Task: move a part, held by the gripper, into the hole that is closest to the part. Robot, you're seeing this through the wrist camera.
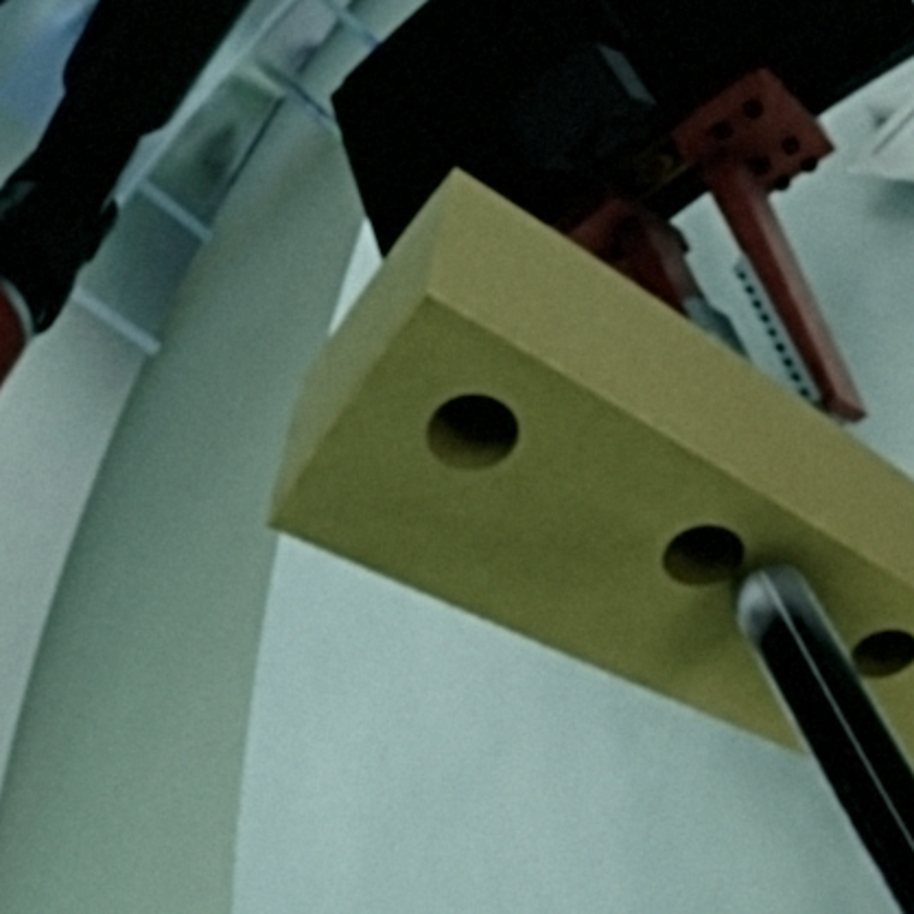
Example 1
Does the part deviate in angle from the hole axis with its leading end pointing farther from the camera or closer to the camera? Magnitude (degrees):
closer, 4 degrees

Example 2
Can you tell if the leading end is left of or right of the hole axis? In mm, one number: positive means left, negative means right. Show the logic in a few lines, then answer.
Leading end at (763, 587), hole at (703, 556)
Gap along the axis ≈ 3.6 mm
Pushed straight in, it lands at (760, 570)
Its miss has a component of 53.5 px right
Scale that way ≈ 6.93 px/mm
Offset = 53.5 / 6.93 = 7.7 mm
Answer: -7.7

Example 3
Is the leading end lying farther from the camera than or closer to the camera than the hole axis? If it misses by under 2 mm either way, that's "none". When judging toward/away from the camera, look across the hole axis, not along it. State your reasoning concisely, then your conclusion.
Leading end at (763, 587), hole at (703, 556)
Gap along the axis ≈ 3.6 mm
Pushed straight in, it lands at (760, 570)
Its miss has a component of 25.0 px farther from the camera
Scale that way ≈ 4.93 px/mm
Offset = 25.0 / 4.93 = 5.1 mm
Answer: farther

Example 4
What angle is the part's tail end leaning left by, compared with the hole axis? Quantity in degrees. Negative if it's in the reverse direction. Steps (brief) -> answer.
Leading end at (763, 587)
30 mm back along its center line: (852, 746)
If it were straight, that would be at (800, 753)
The difference has a component of 52.6 px right
At about 7.72 px/mm, that's 52.6 / 7.72 = 6.8 mm
Its tail end leans asin(6.8 / 30) = 13° that way, so its leading end points left
Answer: -13

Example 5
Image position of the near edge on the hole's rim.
(697, 526)

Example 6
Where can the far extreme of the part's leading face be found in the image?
(767, 610)

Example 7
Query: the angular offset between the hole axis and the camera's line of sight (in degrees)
44 degrees
